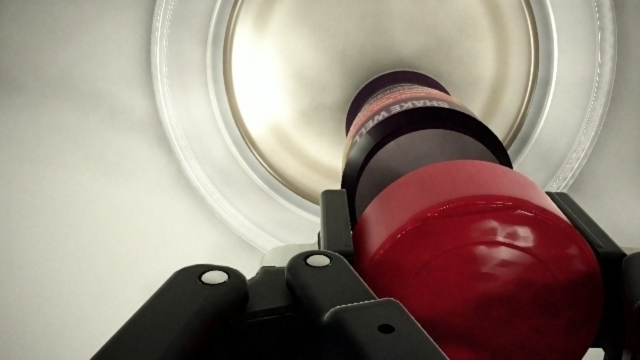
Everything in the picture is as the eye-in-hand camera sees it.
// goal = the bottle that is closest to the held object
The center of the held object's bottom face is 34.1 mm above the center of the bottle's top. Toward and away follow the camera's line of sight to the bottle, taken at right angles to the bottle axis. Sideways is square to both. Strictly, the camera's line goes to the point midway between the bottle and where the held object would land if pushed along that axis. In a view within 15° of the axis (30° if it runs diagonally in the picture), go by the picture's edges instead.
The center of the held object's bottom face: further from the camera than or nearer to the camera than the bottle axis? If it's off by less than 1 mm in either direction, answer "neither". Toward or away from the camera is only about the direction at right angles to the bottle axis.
Further
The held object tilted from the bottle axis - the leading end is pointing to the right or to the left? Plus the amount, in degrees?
1° left
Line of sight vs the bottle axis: 20°
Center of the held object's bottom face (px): [456, 263]
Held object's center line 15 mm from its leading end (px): [471, 297]
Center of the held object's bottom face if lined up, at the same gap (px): [450, 252]
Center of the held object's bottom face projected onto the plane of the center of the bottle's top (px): [436, 213]
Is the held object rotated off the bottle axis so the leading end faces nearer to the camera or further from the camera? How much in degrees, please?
5° nearer
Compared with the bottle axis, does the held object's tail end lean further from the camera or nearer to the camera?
Further
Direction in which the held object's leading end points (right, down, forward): [-0.01, -0.35, 0.94]
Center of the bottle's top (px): [432, 204]
